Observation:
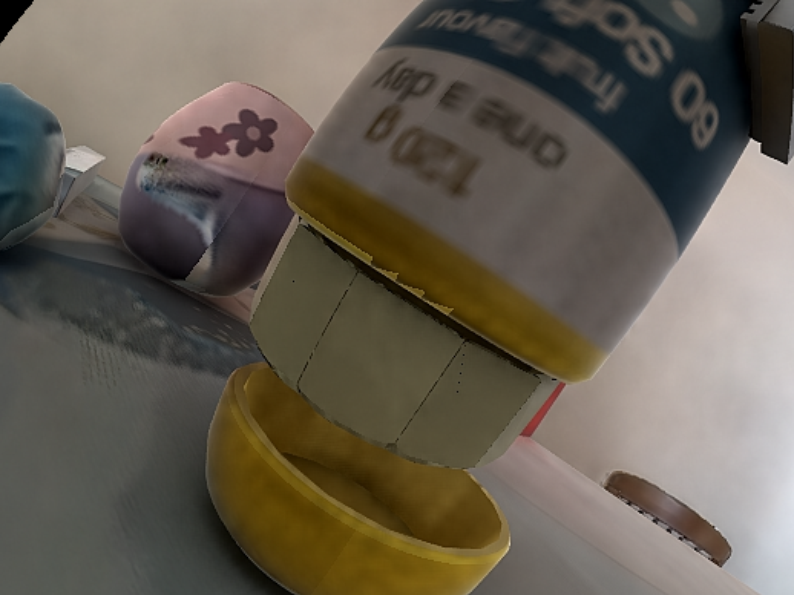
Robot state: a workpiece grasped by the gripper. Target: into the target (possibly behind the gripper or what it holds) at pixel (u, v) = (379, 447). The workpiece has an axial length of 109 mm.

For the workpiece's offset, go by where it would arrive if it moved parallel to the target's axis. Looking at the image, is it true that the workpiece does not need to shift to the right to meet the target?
No

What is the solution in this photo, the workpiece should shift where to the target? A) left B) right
B

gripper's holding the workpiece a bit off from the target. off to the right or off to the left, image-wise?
to the left

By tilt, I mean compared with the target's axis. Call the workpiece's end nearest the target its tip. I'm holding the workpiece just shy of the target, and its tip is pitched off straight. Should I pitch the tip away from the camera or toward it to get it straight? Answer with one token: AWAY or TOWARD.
TOWARD

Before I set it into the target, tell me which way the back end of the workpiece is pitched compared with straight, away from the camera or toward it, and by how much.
Toward the camera by 12°

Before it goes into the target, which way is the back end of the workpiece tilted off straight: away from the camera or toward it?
The back end is tilted 12° toward the camera.
